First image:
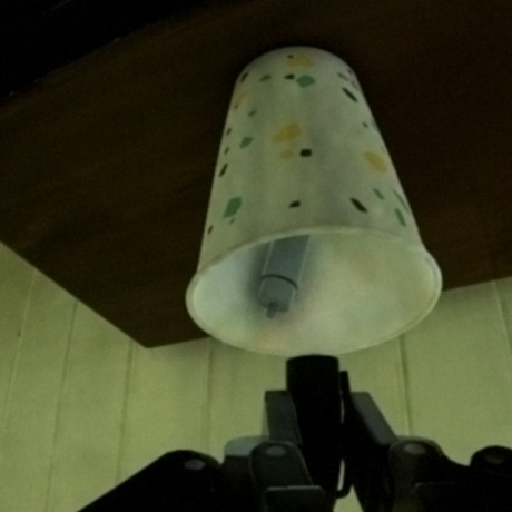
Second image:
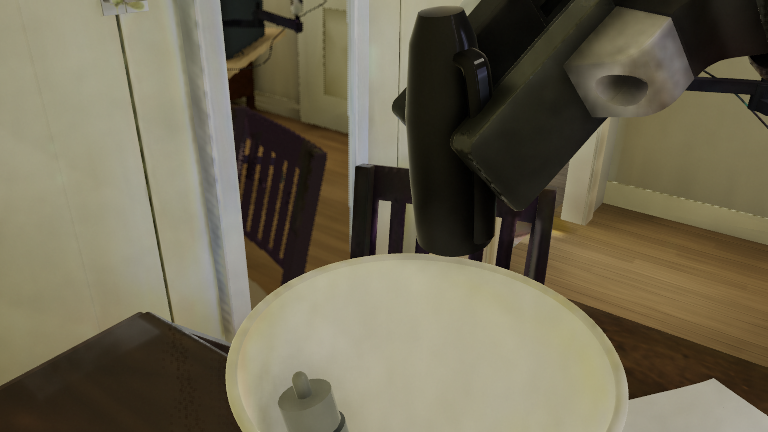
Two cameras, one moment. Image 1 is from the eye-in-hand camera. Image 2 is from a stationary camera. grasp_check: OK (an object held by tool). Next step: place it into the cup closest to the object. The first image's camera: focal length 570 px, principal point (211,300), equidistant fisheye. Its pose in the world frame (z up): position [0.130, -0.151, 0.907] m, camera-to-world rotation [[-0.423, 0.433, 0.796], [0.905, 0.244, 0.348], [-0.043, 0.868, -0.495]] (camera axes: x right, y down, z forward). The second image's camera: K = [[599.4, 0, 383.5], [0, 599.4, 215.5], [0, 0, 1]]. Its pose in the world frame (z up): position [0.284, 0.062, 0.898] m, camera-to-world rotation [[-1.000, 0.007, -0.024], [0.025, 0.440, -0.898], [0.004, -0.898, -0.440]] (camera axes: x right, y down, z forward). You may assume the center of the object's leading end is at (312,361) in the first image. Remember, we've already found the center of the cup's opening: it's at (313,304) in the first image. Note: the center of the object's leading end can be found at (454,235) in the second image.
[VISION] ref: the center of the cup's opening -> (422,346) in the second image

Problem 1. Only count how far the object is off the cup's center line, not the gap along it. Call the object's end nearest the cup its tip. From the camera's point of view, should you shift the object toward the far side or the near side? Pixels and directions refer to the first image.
The far side

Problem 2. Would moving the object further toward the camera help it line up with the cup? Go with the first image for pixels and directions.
No

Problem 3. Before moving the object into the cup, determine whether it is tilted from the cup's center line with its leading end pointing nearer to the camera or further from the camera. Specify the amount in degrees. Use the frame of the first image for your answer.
8.2 degrees nearer

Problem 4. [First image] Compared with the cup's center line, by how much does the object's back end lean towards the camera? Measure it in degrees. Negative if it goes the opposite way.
-8.2
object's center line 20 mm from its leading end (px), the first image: (314,424)
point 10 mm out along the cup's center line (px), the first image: (315,329)
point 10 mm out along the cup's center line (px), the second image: (423,311)
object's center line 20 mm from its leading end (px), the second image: (449,154)
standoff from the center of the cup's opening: 25.9 mm
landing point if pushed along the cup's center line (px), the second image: (448,329)
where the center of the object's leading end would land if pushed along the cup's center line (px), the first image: (309,290)

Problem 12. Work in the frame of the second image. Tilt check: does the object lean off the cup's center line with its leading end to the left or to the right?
right

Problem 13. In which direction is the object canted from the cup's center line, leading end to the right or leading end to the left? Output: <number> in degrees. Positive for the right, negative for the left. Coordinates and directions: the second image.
6.0

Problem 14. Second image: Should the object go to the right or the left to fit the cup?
It should go to the left.

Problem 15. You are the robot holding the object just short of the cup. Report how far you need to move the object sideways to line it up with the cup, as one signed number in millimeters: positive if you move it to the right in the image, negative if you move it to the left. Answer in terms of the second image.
-6.0 mm
